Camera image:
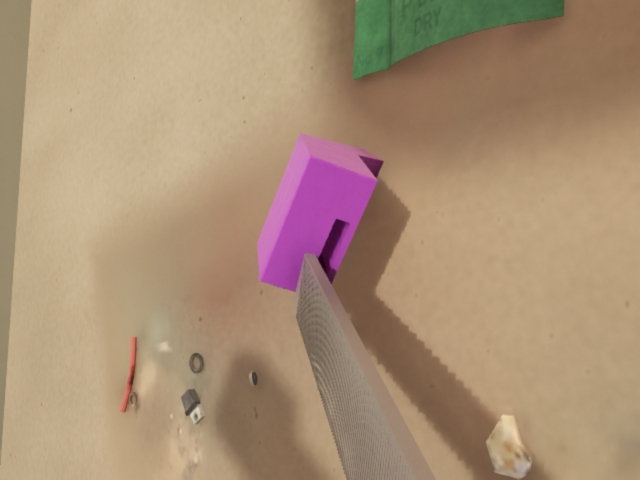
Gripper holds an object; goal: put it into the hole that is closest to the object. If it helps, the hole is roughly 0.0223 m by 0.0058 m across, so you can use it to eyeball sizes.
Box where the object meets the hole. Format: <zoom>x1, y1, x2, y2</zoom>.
<zoom>200, 160, 430, 390</zoom>
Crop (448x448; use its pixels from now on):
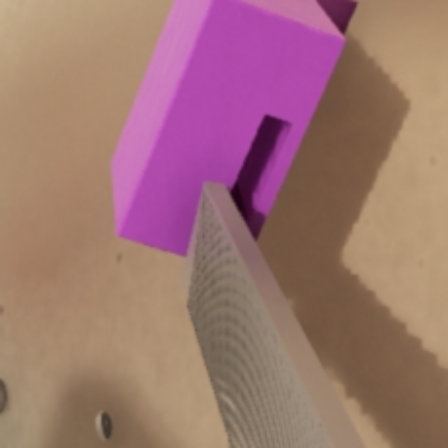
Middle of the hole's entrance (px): (255, 170)
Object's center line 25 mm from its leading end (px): (224, 283)
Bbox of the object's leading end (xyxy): [180, 180, 224, 279]
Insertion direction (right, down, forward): [-0.13, -0.37, 0.92]
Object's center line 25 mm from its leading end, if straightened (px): (216, 294)
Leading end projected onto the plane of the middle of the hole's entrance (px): (200, 224)
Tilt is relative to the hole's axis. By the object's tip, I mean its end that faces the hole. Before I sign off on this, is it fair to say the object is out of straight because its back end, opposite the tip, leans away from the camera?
No
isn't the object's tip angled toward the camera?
no
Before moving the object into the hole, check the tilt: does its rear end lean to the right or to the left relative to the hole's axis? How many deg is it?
Right, 4 degrees
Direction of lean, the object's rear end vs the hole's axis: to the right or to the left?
Right
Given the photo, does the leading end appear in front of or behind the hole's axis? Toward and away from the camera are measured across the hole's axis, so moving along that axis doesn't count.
Behind
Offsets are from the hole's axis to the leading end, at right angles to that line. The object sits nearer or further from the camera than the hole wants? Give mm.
Further, 7.5 mm.
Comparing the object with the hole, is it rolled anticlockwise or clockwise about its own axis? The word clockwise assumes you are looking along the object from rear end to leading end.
Anticlockwise
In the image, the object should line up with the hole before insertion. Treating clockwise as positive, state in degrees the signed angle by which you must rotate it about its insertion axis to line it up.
+7°
